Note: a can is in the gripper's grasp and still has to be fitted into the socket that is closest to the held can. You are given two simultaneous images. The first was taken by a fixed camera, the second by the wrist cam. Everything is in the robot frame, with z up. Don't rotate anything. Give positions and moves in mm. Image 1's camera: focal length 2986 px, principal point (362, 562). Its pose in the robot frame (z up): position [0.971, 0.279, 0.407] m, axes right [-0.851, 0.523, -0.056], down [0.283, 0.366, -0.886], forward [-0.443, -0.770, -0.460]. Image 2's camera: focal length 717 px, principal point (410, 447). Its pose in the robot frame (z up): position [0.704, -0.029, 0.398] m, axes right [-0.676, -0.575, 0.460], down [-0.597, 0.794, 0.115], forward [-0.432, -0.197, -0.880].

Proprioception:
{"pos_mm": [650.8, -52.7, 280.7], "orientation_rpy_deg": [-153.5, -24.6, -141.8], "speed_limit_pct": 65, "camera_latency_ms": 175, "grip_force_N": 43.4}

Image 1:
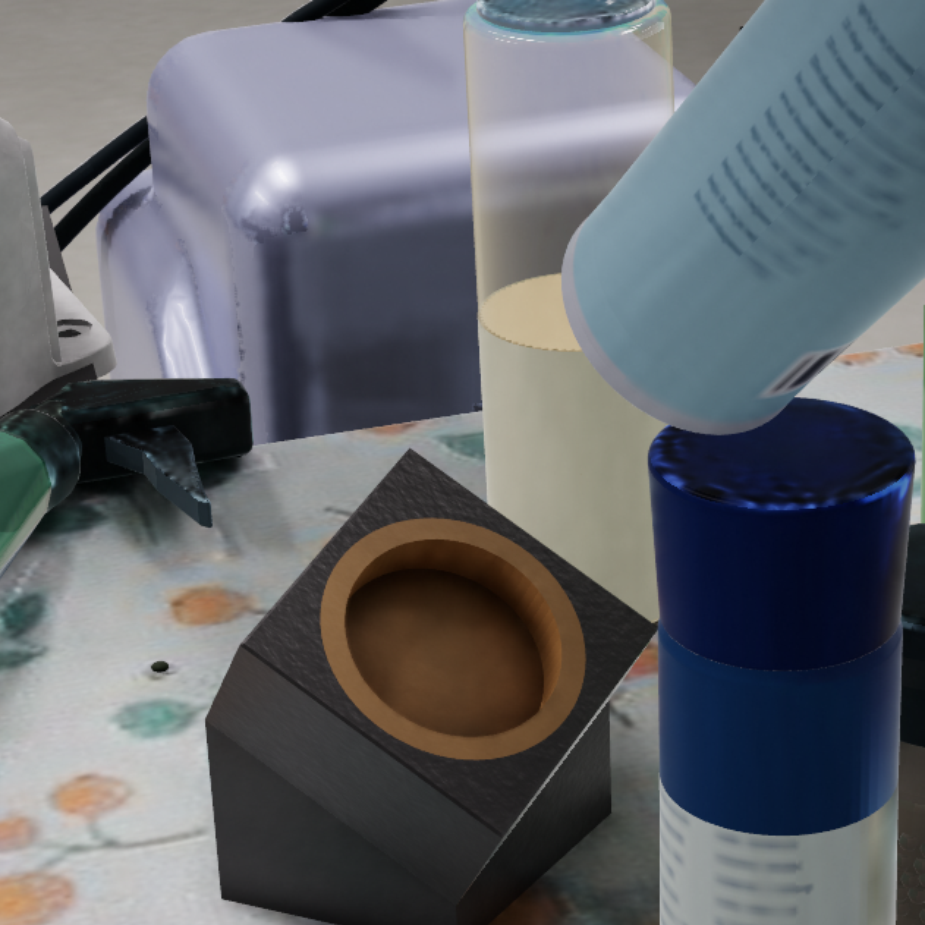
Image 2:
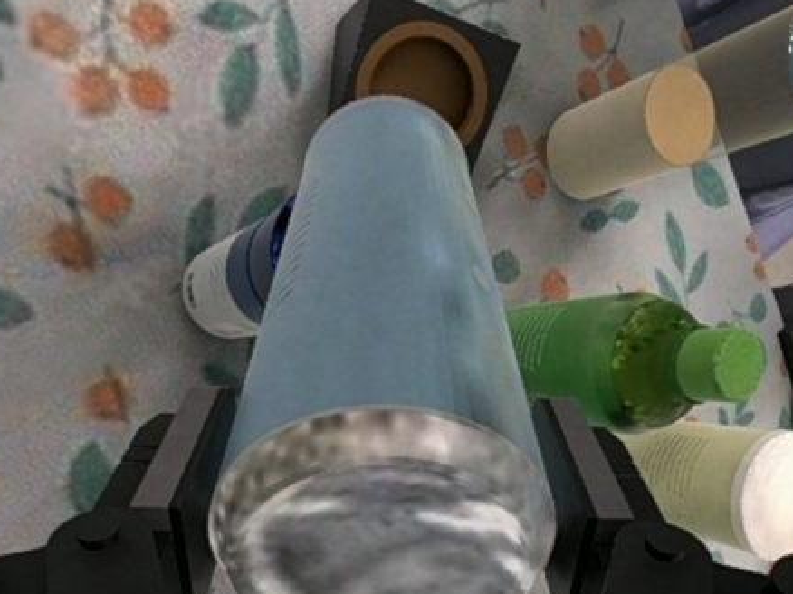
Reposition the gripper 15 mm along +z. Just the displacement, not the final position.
[0.0, 0.0, 15.0]
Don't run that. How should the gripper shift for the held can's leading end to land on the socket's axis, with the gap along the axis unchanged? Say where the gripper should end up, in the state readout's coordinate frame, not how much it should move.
[640.0, -65.4, 289.8]
